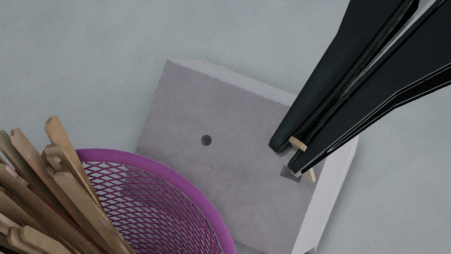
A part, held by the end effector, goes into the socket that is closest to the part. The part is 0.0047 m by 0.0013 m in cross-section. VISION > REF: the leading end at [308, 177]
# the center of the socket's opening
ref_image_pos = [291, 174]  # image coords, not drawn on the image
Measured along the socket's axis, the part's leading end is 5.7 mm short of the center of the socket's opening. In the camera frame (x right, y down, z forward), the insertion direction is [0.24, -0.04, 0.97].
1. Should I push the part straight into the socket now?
No. Tilt the part's tail end 9 degrees left and 9 degrees down in the image, pivoting on its leading end. Roll it 13 degrees counterclockwise, as seen from its tail end. Shift the part 6.9 mm left. Then push it straight in.
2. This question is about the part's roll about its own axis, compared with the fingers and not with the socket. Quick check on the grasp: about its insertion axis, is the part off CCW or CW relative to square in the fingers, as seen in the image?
CCW
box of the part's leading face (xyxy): [301, 172, 315, 183]
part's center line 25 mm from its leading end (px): [306, 171]
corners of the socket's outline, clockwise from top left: [283, 164], [303, 172], [299, 183], [279, 175]
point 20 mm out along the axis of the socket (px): [278, 178]
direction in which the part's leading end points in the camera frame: [0.08, 0.12, 0.99]
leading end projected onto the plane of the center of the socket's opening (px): [312, 176]
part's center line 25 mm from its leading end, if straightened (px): [293, 183]
